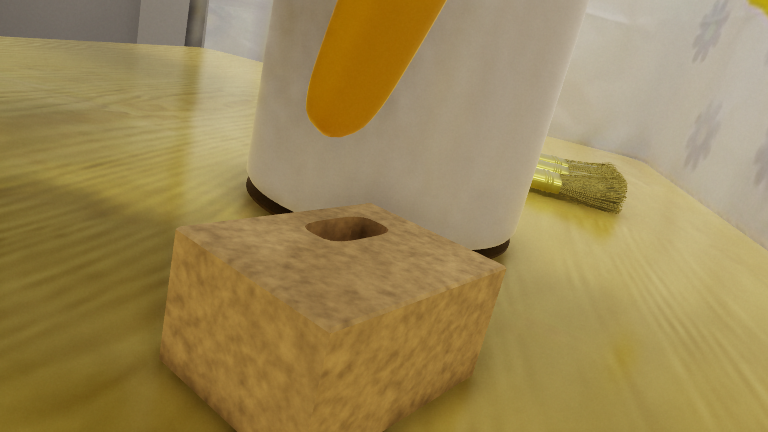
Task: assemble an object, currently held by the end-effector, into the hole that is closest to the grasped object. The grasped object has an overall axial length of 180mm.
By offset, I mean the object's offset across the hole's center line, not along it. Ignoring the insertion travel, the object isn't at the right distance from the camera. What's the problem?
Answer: It's too close to the camera.
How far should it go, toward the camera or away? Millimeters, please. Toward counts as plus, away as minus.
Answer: -11.3 mm
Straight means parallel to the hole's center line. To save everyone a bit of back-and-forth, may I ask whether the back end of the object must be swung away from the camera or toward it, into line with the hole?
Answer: Away
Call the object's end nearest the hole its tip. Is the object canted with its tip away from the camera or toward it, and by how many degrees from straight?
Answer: Tip away from the camera, 10.8°
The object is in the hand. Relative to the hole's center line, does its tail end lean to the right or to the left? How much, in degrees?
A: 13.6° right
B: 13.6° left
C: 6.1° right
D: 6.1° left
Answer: A
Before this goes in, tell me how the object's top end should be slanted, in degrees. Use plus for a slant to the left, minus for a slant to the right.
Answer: +13.6°
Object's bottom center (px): x=329, y=131
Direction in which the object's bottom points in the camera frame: [-0.45, 0.78, 0.43]
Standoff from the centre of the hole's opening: 23.2 mm
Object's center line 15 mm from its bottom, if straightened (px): x=345, y=56
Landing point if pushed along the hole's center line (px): x=308, y=237
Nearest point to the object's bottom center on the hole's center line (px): x=370, y=131
